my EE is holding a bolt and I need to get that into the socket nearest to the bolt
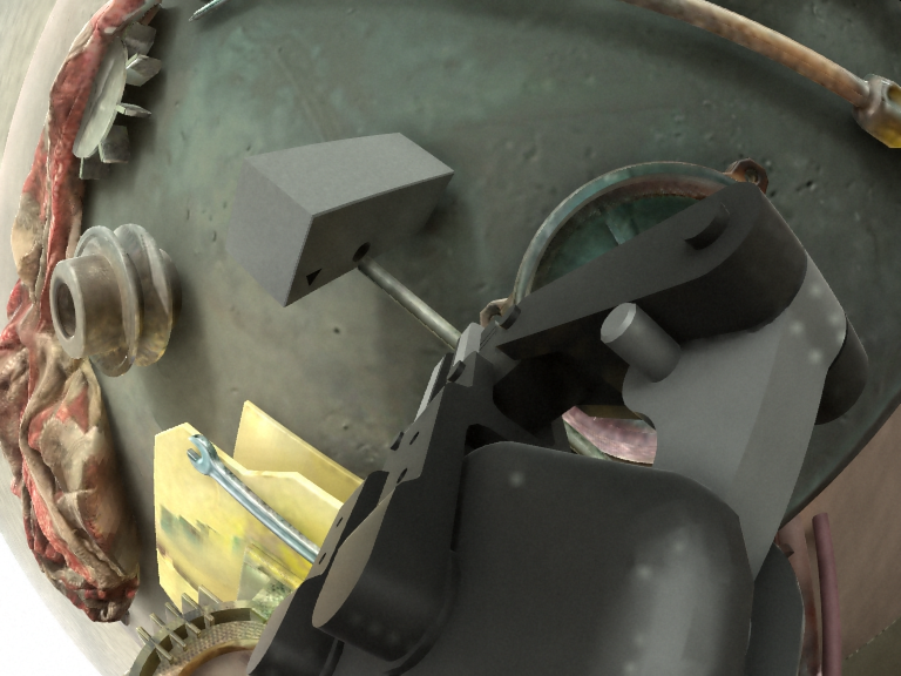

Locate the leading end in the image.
(362, 262)
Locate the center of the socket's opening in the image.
(361, 252)
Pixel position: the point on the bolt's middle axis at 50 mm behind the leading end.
(478, 359)
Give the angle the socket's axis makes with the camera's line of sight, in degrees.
69.3°
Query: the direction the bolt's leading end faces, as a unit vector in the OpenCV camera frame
[-0.77, -0.64, 0.04]
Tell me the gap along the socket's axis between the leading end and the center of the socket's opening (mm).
1 mm
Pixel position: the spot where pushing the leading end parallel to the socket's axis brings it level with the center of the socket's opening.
(360, 260)
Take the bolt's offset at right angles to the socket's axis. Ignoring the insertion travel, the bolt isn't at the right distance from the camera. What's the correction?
Bring it closer to the camera.
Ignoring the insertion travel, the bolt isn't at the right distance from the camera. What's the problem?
It's too far from the camera.
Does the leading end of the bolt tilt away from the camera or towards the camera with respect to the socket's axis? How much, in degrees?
Towards, 1.4°
